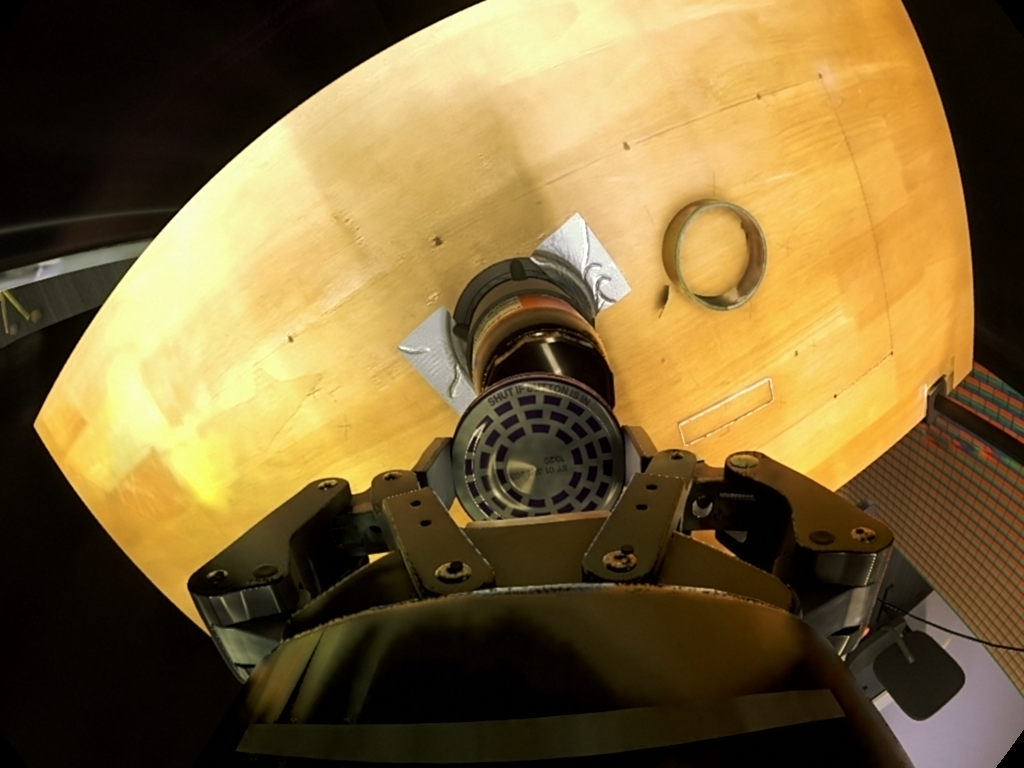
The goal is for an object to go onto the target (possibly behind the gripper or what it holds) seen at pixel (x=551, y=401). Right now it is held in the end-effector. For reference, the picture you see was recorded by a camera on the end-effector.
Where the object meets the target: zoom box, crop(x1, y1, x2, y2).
crop(380, 320, 720, 660)
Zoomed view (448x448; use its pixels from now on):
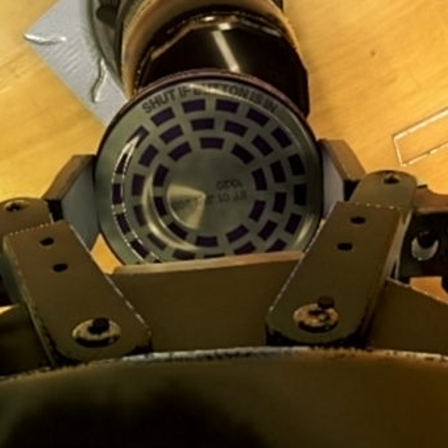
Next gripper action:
Swing the object's tail end 16° to the far side, pivoting on its leading end. Shift the object 12.0 mm right and 4.9 mm to the near side. Then push it straight on.
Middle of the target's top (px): (226, 107)
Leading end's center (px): (208, 185)
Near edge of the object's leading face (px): (176, 73)
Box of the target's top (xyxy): [137, 21, 310, 182]
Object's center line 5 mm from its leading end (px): (209, 191)
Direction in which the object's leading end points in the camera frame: [0.05, -0.12, 0.99]
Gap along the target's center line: 36.2 mm
